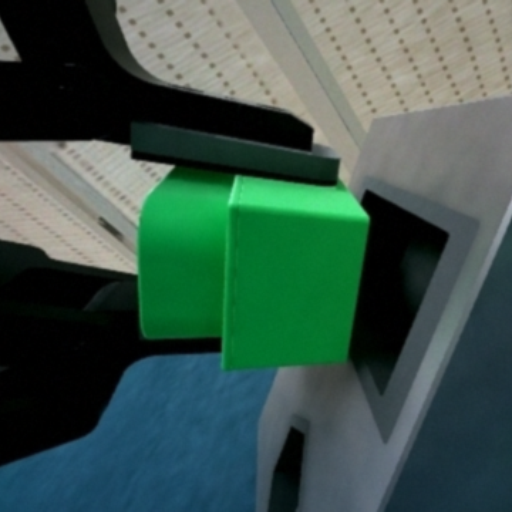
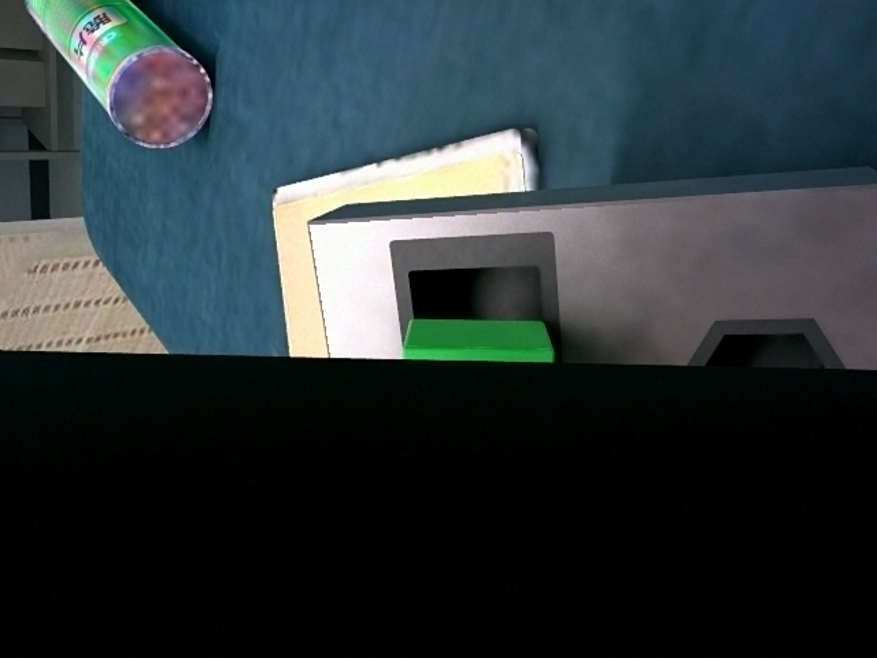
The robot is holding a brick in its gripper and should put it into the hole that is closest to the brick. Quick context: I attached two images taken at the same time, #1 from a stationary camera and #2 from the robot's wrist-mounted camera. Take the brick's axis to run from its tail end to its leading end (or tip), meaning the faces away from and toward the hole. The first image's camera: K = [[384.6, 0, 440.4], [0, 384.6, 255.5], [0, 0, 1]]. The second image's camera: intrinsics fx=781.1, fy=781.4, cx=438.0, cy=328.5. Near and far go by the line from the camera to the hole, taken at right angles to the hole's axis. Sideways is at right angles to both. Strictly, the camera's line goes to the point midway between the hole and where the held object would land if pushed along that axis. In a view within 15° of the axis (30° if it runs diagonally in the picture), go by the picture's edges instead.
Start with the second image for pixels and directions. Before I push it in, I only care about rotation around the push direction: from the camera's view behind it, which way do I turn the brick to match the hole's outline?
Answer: Counterclockwise

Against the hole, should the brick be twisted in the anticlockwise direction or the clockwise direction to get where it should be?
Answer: anticlockwise

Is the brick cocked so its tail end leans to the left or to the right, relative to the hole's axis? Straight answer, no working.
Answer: Right

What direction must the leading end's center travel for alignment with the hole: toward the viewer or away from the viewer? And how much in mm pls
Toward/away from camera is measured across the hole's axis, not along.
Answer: 9.4 mm toward

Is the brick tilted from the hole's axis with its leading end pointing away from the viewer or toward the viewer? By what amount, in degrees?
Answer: 8° away

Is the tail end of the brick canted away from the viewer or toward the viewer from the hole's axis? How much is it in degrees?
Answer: 8° toward
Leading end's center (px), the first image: (332, 239)
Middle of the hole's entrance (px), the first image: (371, 265)
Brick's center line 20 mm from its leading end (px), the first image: (247, 232)
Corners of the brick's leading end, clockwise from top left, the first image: (323, 157), (370, 218), (346, 364), (312, 249)
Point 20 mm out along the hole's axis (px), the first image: (291, 240)
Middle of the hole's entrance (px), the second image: (484, 391)
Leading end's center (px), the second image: (473, 443)
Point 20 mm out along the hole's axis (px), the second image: (465, 424)
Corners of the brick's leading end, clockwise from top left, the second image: (409, 318), (544, 321), (532, 558), (409, 554)
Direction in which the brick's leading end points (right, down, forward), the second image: [0.03, -0.28, 0.96]
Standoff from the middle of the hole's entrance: 9.2 mm
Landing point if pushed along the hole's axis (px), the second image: (482, 427)
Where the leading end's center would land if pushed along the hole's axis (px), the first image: (364, 249)

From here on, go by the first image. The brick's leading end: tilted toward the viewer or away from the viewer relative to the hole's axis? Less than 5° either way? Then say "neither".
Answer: neither

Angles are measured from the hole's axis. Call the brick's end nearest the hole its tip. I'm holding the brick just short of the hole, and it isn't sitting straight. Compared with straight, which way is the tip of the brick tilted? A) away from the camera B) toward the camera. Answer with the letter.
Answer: B

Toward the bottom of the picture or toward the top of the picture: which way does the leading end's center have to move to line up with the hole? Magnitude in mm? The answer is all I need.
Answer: 3.4 mm down

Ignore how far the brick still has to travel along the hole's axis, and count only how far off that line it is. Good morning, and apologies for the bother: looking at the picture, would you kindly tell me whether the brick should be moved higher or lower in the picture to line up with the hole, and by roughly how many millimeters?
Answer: Lower, by 3.4 mm
